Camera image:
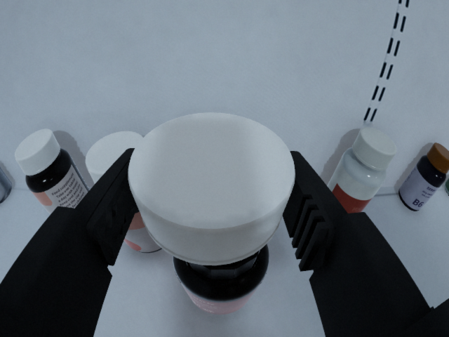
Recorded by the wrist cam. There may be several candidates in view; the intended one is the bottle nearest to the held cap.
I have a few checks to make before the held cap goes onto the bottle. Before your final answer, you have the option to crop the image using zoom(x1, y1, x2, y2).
zoom(90, 67, 360, 337)
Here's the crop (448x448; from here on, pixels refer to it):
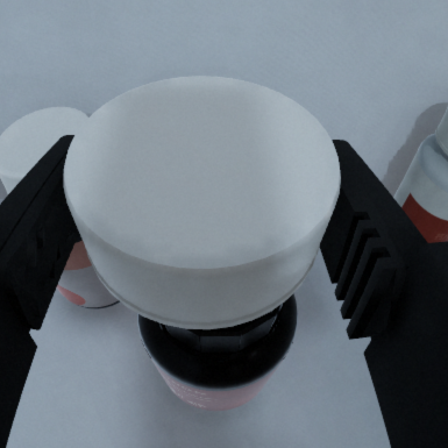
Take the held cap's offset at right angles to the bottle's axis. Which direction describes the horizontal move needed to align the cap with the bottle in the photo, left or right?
Right
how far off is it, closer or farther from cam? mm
closer, 6 mm
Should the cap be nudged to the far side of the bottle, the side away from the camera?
Yes
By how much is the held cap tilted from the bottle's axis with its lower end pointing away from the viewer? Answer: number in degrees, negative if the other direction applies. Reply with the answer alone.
-0.2
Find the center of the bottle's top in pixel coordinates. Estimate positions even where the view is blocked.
[219, 269]
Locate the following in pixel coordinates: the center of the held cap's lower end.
[202, 216]
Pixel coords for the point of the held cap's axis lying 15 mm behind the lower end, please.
[201, 162]
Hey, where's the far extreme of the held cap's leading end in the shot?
[204, 139]
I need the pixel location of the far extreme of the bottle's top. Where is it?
[218, 213]
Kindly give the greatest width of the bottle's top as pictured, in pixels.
142 px
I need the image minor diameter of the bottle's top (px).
123 px
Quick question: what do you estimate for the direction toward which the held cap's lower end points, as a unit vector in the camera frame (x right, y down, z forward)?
[-0.04, 0.71, 0.70]
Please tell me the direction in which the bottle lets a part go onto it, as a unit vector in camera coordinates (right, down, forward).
[-0.03, 0.71, 0.70]
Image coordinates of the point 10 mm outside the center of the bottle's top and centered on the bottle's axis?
[219, 251]
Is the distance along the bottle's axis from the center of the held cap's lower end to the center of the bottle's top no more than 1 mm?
no
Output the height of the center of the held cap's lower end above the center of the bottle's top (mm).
33 mm
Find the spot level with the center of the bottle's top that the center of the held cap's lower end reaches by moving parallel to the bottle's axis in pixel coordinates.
[204, 288]
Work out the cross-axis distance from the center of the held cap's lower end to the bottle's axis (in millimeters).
7 mm
